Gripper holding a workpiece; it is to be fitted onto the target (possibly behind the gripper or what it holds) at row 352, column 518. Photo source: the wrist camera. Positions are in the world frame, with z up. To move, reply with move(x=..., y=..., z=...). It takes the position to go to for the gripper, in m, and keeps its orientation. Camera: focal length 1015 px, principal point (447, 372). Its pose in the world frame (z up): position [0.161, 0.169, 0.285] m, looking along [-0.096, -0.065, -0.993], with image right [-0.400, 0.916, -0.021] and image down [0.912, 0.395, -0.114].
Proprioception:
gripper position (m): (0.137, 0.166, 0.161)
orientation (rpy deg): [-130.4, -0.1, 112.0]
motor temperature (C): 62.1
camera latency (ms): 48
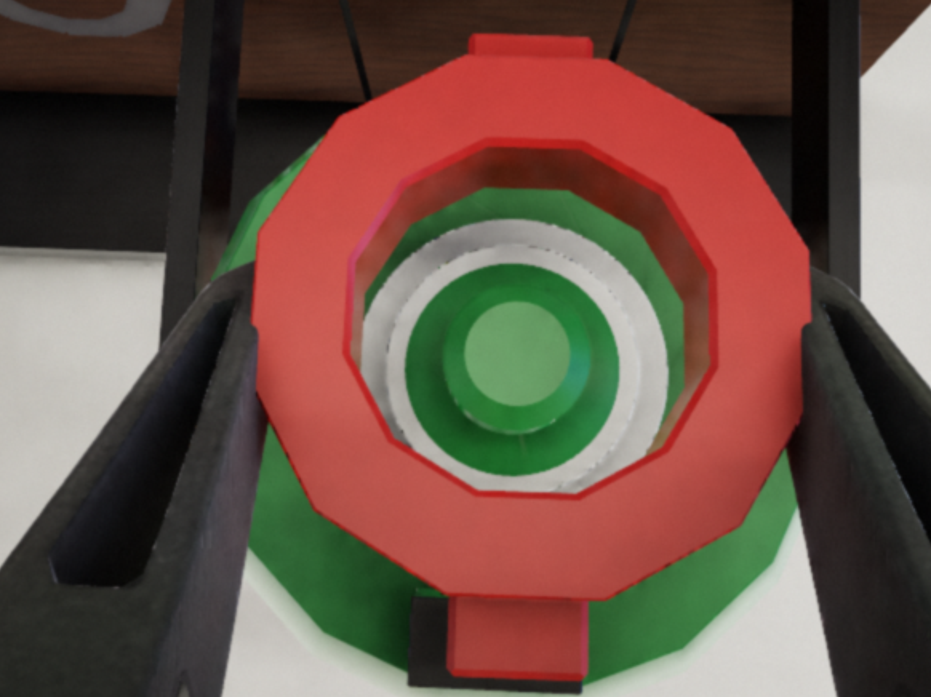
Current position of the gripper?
(0.137, 0.166, 0.161)
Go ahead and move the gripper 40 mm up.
move(x=0.137, y=0.166, z=0.201)
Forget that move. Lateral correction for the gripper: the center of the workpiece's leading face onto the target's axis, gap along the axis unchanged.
move(x=0.137, y=0.166, z=0.161)
